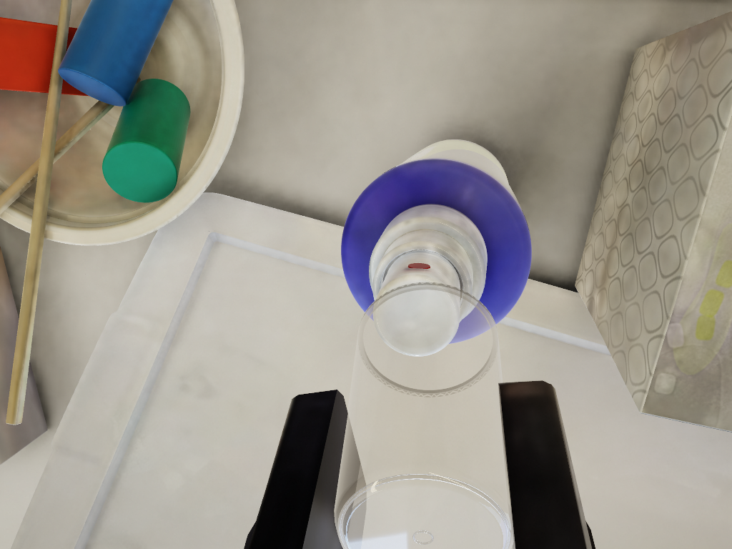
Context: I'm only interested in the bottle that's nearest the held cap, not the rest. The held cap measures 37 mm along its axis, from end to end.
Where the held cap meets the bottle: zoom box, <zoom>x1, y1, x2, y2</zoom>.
<zoom>220, 169, 600, 549</zoom>
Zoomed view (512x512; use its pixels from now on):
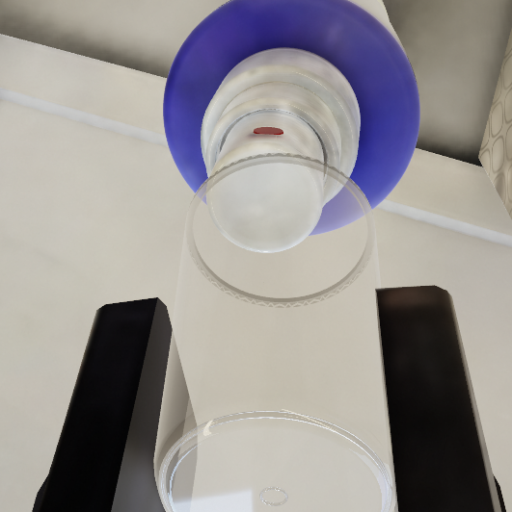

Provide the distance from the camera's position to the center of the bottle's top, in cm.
11.5 cm

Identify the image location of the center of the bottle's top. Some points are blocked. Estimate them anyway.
x=263, y=200

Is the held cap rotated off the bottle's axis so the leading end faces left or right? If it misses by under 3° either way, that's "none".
Left

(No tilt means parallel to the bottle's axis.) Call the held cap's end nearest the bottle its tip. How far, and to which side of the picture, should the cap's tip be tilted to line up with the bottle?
8° to the right

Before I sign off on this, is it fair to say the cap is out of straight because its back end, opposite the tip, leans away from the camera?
Yes

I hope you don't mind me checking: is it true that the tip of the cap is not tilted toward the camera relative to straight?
No

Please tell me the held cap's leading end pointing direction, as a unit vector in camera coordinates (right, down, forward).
[0.10, -0.52, 0.85]

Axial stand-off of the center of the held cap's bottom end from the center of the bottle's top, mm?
11.9 mm

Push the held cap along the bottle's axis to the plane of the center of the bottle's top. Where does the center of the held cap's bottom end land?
x=286, y=202

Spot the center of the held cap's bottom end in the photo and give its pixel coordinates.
x=279, y=232

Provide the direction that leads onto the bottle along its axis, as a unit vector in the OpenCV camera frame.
[0.17, -0.24, 0.95]
